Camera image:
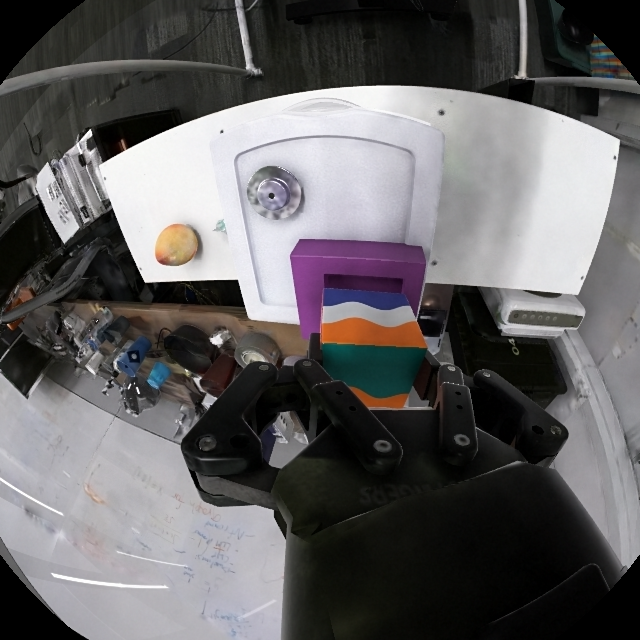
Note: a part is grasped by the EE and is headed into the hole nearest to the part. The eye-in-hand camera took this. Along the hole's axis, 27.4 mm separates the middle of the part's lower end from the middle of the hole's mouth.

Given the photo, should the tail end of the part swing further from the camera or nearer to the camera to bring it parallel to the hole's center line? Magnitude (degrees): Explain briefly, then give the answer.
Leading end at (359, 324)
50 mm back along its center line: (366, 374)
If it were straight, that would be at (351, 379)
The difference has a component of 5.6 px nearer to the camera
At about 1.01 px/mm, that's 5.6 / 1.01 = 5.5 mm
Its tail end leans asin(5.5 / 50) = 6° that way, so its leading end points further from the camera
Final answer: 6° further

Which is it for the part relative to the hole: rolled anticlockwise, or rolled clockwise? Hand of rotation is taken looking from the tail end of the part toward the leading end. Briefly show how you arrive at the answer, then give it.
Across its leading end, its midline runs from (320, 321) to (397, 326)
Matched to the hole, that would run from (320, 325) to (397, 323)
So it's rolled about 6° clockwise
Final answer: Clockwise

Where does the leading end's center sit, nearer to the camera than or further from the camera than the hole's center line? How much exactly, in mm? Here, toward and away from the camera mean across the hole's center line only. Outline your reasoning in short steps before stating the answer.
Leading end at (359, 324), hole at (363, 308)
Gap along the axis ≈ 27.4 mm
Pushed straight in, it lands at (362, 301)
Its miss has a component of 6.8 px nearer to the camera
Scale that way ≈ 0.97 px/mm
Offset = 6.8 / 0.97 = 7.0 mm
Final answer: 7.0 mm nearer
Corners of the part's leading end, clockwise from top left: (322, 287), (405, 293), (389, 354), (318, 351)
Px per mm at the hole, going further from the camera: 1.0
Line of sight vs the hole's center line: 39°
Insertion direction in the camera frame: [0.19, -0.65, 0.73]
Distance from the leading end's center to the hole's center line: 7.1 mm
